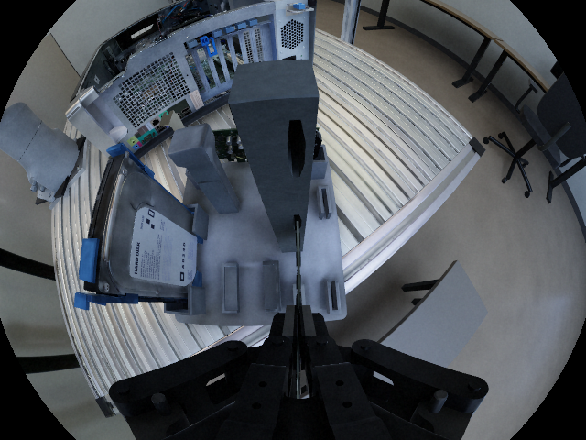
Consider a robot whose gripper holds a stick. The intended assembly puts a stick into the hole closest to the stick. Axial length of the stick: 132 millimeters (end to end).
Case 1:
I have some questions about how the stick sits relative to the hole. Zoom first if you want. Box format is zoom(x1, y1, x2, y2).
zoom(210, 170, 430, 390)
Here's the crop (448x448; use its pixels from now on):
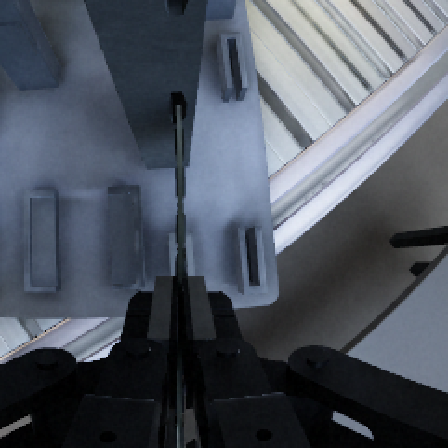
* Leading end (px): (178, 117)
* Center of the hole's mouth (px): (177, 109)
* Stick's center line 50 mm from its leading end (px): (179, 265)
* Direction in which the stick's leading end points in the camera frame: [0.00, -0.95, 0.30]
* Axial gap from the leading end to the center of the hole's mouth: 0.18 cm
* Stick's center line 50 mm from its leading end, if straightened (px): (187, 265)
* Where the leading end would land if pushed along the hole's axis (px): (178, 112)

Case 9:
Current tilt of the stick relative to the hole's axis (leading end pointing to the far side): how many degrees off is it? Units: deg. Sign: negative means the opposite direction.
-2

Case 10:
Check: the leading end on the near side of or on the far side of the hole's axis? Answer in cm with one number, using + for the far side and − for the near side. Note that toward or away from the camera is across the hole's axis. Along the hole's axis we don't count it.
0.30
